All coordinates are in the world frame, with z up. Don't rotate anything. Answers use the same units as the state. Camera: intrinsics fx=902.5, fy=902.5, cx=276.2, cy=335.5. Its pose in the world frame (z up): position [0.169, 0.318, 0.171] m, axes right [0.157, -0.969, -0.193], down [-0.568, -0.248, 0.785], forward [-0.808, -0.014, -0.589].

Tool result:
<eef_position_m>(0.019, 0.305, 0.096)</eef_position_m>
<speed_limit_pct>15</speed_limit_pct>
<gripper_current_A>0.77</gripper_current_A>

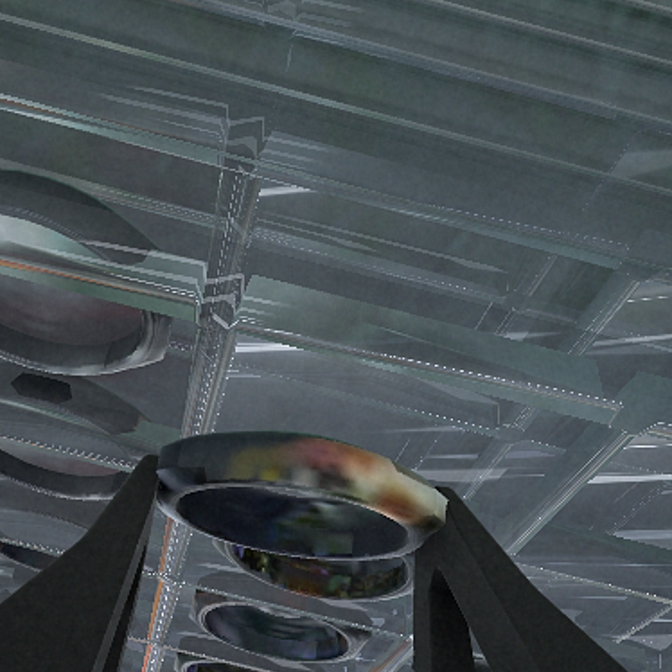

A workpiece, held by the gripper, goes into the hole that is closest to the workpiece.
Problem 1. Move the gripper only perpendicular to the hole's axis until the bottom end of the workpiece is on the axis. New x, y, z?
(0.019, 0.291, 0.096)
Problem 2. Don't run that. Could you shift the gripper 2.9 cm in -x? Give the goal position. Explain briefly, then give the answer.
Now at (0.019, 0.305, 0.096)
Move by (-0.029, 0.000, 0.000)
x: 0.019 - 0.029 = -0.010
y: 0.305 + 0.000 = 0.305
z: 0.096 + 0.000 = 0.096
So: (-0.010, 0.305, 0.096)
